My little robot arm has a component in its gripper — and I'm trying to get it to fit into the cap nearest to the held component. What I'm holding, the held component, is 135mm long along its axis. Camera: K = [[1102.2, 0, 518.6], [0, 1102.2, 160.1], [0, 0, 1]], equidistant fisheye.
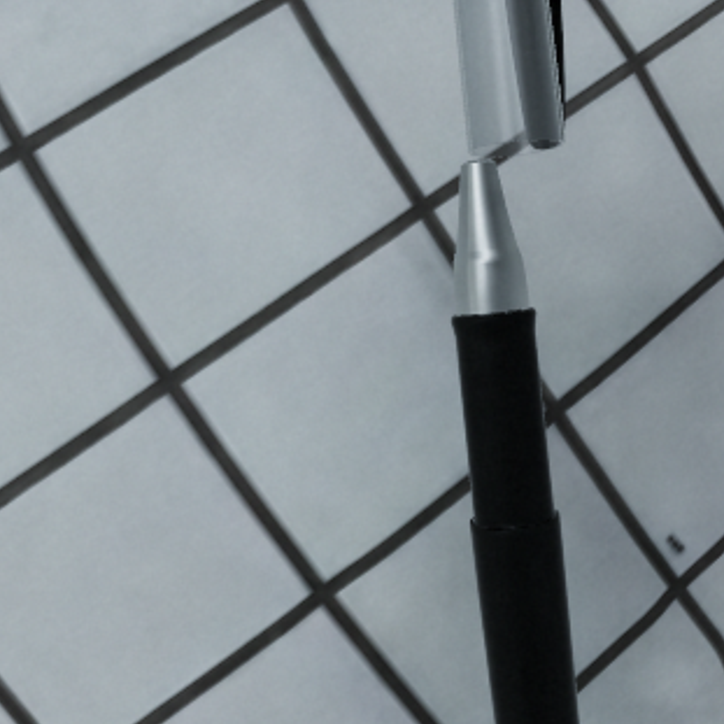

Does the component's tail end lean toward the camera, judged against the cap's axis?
no

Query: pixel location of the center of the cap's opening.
(516, 148)

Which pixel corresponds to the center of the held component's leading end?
(477, 160)

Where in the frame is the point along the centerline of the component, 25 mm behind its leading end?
(502, 406)

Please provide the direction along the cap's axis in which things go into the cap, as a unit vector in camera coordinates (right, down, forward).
[-0.11, -0.98, 0.13]

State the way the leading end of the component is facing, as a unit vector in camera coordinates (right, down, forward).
[-0.10, -0.99, 0.06]

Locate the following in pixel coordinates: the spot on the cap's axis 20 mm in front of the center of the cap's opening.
(539, 350)

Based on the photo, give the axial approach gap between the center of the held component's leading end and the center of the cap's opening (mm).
0.5

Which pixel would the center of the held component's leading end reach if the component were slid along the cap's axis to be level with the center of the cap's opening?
(477, 156)

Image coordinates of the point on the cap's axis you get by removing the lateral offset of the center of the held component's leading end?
(517, 153)
